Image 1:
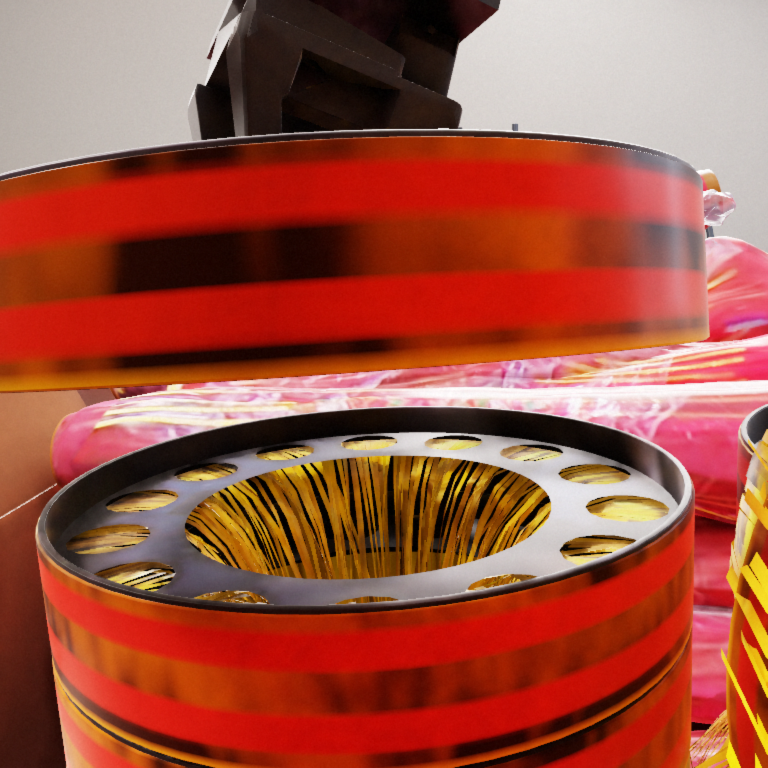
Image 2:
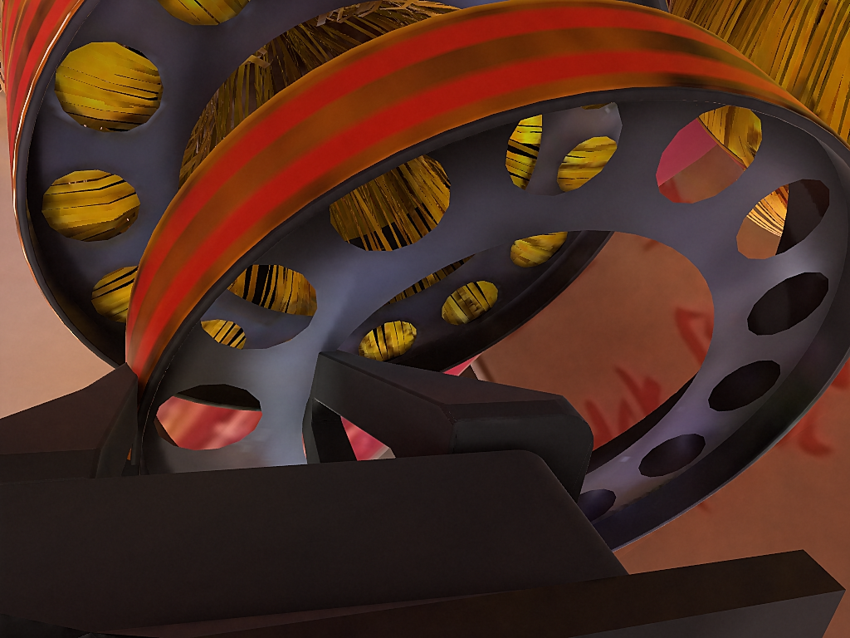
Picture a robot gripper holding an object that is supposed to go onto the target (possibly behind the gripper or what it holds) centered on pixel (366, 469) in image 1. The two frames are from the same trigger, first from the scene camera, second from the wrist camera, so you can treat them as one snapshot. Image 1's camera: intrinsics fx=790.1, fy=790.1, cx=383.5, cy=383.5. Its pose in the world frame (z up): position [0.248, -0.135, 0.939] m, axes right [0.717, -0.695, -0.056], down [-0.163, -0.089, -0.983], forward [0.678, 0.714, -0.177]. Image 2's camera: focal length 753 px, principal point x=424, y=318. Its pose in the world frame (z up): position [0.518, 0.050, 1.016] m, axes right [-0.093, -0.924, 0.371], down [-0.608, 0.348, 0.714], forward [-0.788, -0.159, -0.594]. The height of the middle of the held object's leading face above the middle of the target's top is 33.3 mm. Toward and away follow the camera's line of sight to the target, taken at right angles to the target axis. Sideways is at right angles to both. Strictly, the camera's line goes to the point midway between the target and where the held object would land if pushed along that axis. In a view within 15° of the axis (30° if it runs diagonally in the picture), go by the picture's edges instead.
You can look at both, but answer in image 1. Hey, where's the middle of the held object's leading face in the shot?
x=331, y=361
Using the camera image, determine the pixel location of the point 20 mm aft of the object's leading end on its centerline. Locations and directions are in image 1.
x=325, y=276
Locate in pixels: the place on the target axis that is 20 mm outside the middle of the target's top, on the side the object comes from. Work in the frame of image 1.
x=362, y=397
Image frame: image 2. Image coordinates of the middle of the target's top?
x=386, y=207
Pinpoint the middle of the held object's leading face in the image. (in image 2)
x=483, y=331
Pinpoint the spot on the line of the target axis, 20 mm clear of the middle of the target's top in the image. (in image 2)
x=414, y=259
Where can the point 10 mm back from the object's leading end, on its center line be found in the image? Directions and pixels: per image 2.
x=497, y=360
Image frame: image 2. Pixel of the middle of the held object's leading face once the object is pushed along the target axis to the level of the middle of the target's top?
x=433, y=244
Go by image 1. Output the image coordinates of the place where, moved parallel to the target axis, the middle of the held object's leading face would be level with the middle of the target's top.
x=341, y=495
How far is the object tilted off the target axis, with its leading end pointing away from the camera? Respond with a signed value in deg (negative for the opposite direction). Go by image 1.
-7
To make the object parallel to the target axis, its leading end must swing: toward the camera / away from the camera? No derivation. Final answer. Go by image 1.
Away
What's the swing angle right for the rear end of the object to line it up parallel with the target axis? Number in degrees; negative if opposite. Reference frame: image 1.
0
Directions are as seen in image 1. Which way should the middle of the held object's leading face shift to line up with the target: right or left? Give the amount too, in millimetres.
7 mm right
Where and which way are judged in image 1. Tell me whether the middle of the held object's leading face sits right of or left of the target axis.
Left
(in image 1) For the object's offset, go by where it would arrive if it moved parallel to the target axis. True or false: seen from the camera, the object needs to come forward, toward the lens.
False
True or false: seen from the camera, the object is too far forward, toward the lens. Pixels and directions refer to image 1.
True
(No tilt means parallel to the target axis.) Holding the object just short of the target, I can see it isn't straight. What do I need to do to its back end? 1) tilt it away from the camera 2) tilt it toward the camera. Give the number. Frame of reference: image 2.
1
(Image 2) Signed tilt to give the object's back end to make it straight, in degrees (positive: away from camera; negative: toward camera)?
+6°
